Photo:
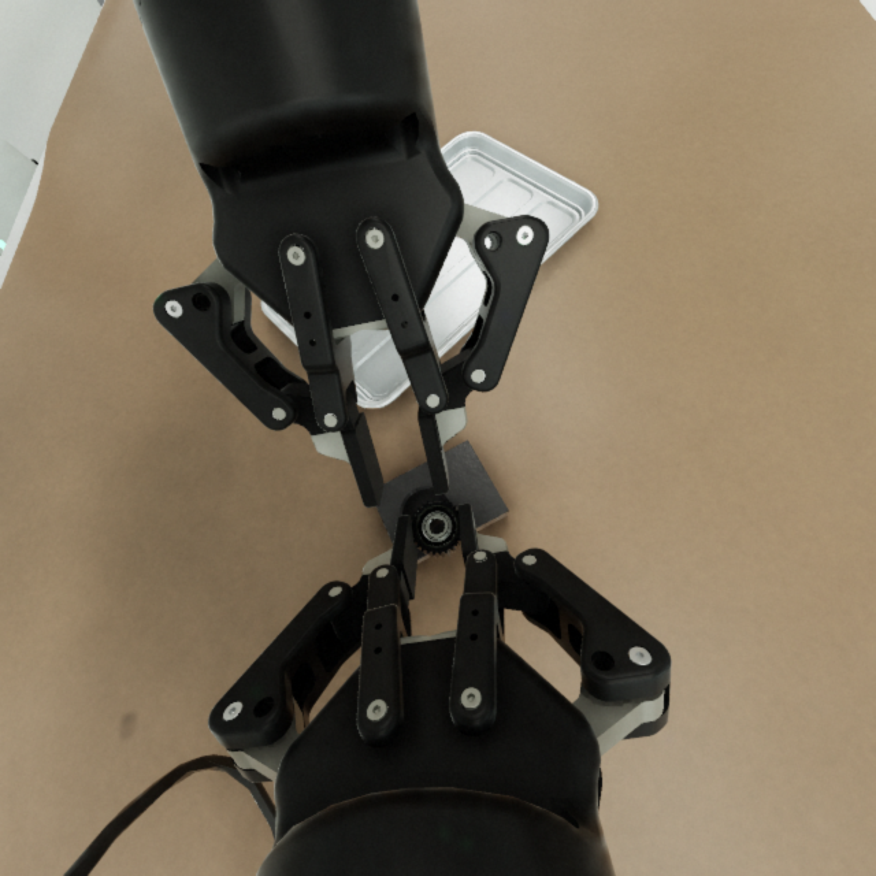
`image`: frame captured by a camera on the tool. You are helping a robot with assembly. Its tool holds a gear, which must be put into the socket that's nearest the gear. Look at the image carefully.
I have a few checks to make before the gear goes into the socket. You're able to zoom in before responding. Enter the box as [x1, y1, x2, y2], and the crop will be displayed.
[360, 440, 530, 610]
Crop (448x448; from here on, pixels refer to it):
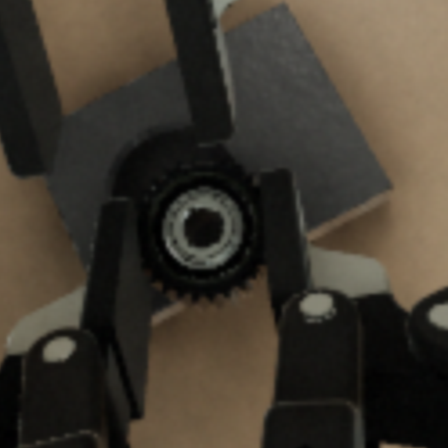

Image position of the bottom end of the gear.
[211, 239]

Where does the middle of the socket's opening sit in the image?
[172, 189]

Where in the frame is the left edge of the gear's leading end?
[142, 240]

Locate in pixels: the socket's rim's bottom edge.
[171, 260]

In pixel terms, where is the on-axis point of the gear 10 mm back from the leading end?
[204, 229]

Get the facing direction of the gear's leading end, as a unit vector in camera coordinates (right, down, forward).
[0.15, 0.41, 0.90]

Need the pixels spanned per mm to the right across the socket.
4.5

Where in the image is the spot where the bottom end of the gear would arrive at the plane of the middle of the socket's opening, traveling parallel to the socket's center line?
[218, 246]

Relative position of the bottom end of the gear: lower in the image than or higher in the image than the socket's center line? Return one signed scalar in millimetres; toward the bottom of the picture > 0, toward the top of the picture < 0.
12.3
